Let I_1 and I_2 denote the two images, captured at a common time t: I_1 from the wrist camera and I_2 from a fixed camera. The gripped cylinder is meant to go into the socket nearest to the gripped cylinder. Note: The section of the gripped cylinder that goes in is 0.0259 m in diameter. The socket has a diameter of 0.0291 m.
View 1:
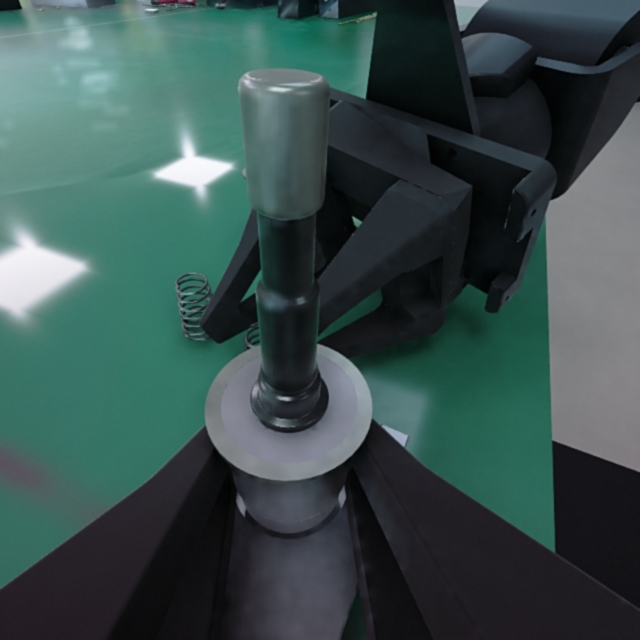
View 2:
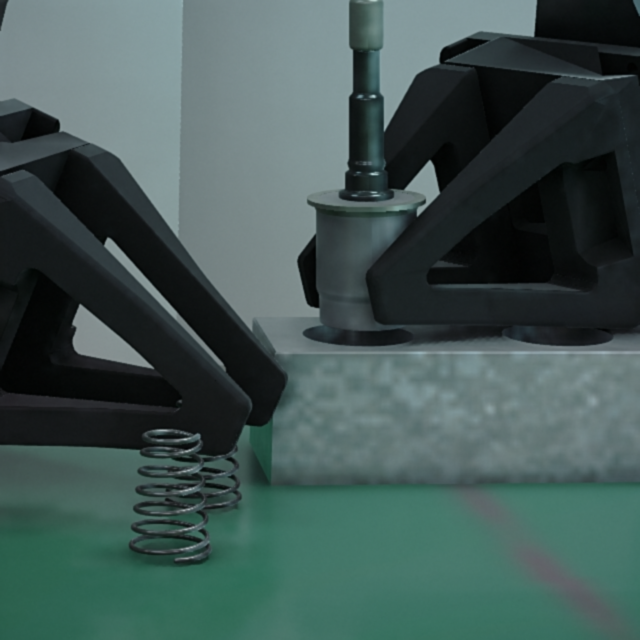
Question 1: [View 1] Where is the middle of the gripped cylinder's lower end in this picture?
(291, 479)
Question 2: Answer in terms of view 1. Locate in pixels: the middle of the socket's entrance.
(291, 475)
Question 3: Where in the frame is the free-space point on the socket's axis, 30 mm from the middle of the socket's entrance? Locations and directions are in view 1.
(288, 410)
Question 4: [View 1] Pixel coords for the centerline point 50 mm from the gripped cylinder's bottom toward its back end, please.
(288, 331)
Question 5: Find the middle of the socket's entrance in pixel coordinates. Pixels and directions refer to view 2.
(358, 334)
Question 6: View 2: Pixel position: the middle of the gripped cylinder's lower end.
(366, 321)
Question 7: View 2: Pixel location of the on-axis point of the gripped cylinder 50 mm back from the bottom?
(366, 129)
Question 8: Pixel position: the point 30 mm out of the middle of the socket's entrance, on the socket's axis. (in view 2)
(362, 220)
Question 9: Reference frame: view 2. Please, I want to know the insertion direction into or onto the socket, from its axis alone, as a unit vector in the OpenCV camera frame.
[-0.03, 0.98, 0.19]
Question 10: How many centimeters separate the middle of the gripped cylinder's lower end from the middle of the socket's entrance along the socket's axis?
0.33 cm
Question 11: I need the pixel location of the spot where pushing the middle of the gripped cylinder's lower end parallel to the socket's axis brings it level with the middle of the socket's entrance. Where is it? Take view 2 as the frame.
(365, 333)
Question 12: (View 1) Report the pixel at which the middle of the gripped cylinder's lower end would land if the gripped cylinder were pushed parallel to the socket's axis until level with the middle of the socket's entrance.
(291, 484)
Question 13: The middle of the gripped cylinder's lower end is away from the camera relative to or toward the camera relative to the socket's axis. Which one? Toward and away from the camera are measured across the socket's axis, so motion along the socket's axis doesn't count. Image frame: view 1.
toward
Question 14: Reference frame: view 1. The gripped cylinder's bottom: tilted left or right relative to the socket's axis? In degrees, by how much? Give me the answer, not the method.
left, 1 degree
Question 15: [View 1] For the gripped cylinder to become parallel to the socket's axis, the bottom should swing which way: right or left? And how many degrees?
right, 1 degree
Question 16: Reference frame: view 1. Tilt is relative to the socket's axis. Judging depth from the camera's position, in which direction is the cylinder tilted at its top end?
Away from the camera's position
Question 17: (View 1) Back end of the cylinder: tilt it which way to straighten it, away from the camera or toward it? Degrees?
Toward the camera, 2°
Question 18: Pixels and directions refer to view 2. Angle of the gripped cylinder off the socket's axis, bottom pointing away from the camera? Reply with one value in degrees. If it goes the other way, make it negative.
1
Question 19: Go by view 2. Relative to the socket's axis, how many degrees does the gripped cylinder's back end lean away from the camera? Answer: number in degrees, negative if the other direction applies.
-1
